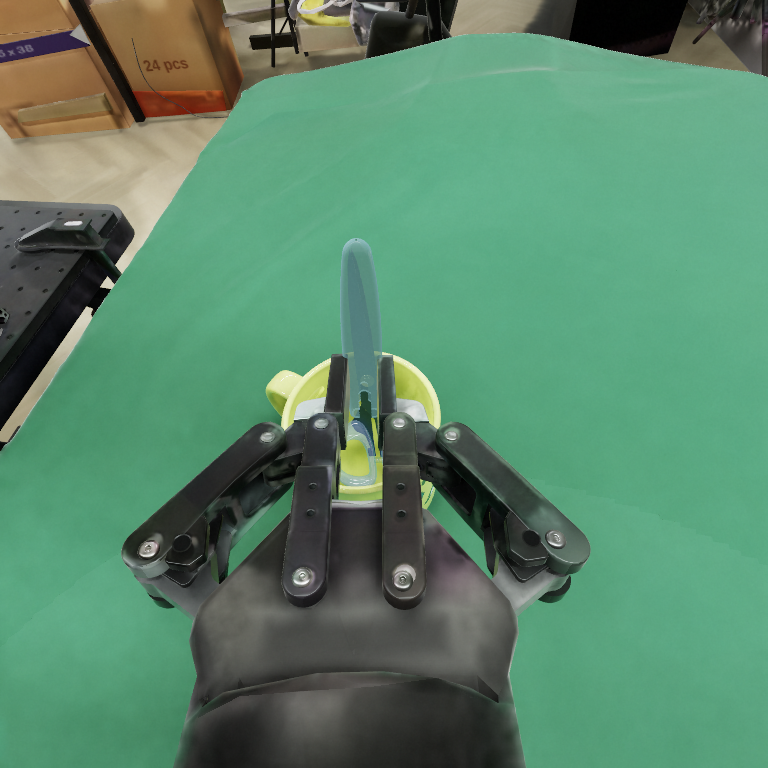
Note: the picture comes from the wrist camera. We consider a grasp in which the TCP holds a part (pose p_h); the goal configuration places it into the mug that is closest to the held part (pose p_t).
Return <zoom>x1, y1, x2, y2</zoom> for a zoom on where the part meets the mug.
<zoom>240, 280, 520, 560</zoom>
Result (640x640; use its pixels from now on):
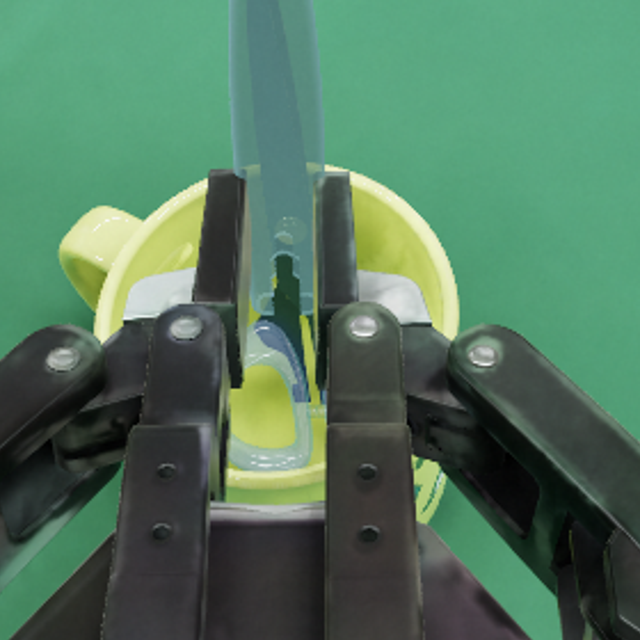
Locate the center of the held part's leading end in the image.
(287, 303)
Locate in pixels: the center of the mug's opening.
(273, 307)
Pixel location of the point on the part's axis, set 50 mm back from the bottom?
(280, 178)
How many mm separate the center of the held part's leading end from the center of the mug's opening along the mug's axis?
1.7 mm
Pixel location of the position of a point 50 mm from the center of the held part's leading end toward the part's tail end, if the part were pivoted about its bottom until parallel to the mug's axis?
(254, 179)
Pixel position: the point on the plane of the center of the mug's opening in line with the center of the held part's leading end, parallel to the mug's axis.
(287, 307)
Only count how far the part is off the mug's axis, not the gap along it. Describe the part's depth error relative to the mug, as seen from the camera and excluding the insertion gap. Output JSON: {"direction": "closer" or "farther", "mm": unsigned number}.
{"direction": "closer", "mm": 1.1}
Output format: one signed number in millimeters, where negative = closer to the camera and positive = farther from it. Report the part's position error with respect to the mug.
-1.1
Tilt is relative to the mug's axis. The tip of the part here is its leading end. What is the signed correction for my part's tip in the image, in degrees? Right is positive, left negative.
6°
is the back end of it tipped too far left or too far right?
right
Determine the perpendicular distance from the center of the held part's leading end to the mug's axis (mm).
3.4 mm
